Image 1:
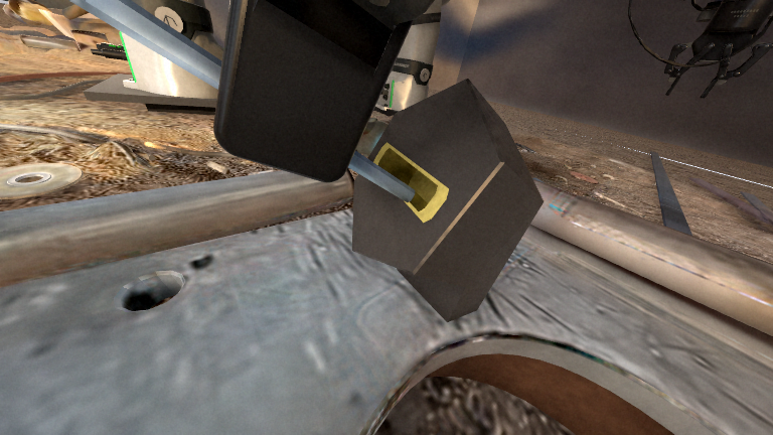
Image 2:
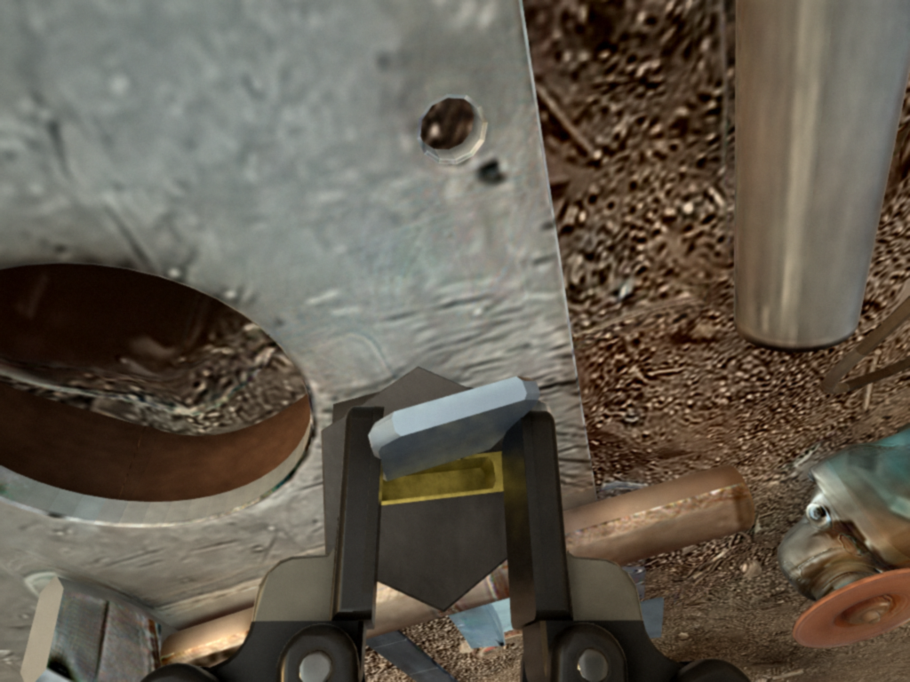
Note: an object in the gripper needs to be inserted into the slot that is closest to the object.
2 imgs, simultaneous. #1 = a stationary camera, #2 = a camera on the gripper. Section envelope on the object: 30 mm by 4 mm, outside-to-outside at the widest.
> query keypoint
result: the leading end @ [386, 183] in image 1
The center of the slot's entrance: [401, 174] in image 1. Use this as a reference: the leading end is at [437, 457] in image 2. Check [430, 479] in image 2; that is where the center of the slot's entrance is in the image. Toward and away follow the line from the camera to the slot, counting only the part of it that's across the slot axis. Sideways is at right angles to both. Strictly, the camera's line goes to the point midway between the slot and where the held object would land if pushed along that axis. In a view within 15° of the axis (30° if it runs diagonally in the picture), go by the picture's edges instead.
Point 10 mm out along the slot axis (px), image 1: [376, 160]
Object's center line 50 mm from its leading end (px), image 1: [198, 65]
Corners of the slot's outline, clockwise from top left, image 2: [362, 470], [492, 456], [497, 487], [364, 503]
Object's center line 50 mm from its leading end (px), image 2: [453, 421]
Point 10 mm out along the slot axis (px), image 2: [431, 472]
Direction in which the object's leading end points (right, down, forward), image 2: [-0.09, 0.32, 0.94]
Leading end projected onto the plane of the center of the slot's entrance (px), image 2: [436, 458]
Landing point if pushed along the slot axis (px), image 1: [390, 184]
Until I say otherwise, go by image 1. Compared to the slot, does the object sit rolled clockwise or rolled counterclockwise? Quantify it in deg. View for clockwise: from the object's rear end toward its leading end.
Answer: Counterclockwise, 11°
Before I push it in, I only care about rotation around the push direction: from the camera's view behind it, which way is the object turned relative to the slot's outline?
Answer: Counterclockwise
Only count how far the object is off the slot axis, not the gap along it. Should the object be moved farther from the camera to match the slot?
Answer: No
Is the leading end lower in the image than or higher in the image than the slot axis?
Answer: Lower
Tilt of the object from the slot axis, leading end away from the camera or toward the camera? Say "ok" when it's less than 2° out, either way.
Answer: ok
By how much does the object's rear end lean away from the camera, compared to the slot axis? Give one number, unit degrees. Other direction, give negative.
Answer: -1
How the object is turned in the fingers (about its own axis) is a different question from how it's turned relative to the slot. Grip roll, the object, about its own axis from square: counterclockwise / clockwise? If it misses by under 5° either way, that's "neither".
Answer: Counterclockwise
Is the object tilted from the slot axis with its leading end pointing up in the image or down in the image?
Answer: Down
